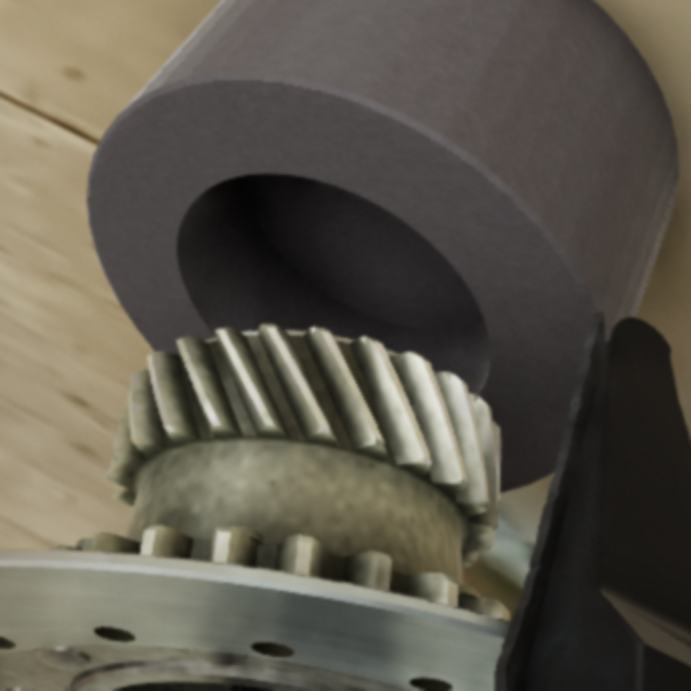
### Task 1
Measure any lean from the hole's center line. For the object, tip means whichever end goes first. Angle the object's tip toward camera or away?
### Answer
away
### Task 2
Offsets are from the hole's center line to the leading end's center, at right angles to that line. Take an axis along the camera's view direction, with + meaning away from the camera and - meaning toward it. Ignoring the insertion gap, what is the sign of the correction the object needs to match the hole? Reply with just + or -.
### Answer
+
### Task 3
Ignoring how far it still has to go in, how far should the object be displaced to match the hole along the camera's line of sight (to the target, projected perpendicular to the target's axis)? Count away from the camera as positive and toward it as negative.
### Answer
+5.5 mm
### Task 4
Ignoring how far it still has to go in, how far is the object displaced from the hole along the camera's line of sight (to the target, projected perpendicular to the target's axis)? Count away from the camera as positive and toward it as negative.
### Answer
-5.5 mm
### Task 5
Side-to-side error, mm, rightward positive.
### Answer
5.4 mm
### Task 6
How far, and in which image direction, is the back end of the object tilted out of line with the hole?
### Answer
19° to the right
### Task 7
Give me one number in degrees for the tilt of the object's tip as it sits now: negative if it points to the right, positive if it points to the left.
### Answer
+19°
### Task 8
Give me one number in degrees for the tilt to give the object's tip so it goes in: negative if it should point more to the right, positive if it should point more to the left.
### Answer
-19°
